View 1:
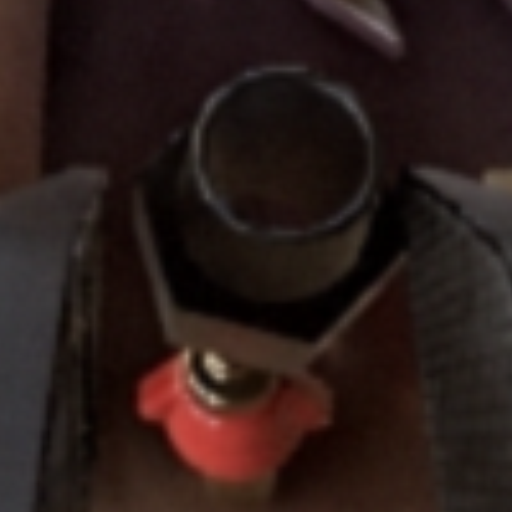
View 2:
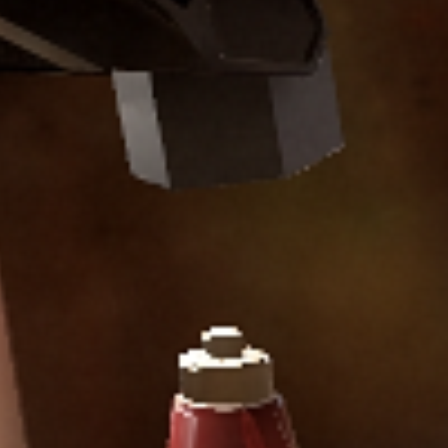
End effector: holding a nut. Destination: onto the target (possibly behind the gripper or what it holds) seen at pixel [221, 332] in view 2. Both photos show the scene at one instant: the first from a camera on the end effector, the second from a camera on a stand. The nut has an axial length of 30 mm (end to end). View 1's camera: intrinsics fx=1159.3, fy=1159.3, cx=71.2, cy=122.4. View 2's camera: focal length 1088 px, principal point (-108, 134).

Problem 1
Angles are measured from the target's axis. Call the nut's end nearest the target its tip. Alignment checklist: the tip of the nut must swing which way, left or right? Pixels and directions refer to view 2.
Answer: left
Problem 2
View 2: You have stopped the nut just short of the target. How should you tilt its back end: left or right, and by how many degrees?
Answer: Right, 5°
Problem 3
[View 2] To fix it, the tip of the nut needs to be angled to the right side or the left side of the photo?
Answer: It needs to be angled to the left side.
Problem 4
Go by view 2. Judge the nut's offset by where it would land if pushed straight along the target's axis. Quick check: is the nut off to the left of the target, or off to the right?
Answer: It's off to the right.
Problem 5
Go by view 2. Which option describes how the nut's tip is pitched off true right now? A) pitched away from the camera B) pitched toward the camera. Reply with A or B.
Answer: A
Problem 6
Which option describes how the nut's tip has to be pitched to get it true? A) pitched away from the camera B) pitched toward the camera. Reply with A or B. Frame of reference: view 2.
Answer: B
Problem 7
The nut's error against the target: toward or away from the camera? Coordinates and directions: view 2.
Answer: Toward
